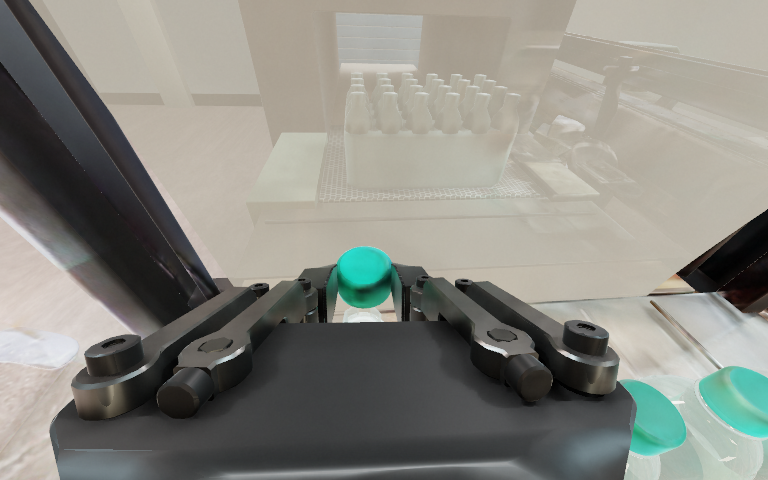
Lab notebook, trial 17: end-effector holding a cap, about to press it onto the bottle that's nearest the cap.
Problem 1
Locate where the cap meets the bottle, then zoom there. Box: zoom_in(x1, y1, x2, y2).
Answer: zoom_in(320, 250, 450, 380)
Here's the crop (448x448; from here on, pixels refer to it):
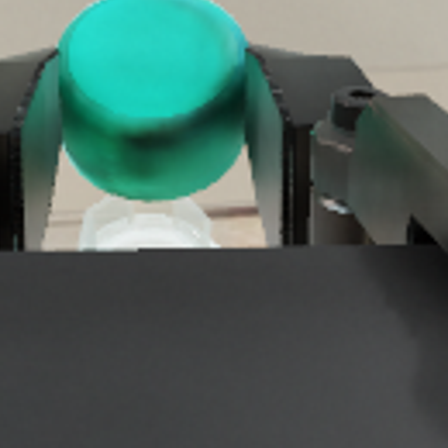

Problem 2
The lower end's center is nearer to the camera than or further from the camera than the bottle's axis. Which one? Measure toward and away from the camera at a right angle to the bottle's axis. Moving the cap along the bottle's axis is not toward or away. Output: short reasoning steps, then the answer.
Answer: Lower end at (154, 122), bottle at (145, 238)
Gap along the axis ≈ 29.4 mm
Pushed straight on, it lands at (156, 225)
Its miss has a component of 13.0 px further from the camera
Scale that way ≈ 4.73 px/mm
Offset = 13.0 / 4.73 = 2.7 mm
So: Further

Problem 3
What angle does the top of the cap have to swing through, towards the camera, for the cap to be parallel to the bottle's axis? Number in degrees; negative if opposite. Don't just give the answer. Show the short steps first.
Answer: If it were straight, the cap would be seen about 39° from end-on
It's seen about 38° from end-on
Its top leans 39 - 38 = 1° nearer to the camera, so its lower end points further from the camera
So: -1

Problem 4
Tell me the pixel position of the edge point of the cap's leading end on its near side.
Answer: (157, 203)

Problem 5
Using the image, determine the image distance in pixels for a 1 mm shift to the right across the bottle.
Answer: 5.5

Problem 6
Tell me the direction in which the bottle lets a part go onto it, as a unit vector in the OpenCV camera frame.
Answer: [-0.03, 0.75, 0.66]

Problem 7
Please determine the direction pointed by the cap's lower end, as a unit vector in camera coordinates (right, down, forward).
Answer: [-0.04, 0.73, 0.68]

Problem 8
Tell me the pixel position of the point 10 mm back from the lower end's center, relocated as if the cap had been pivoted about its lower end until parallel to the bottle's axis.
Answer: (153, 81)
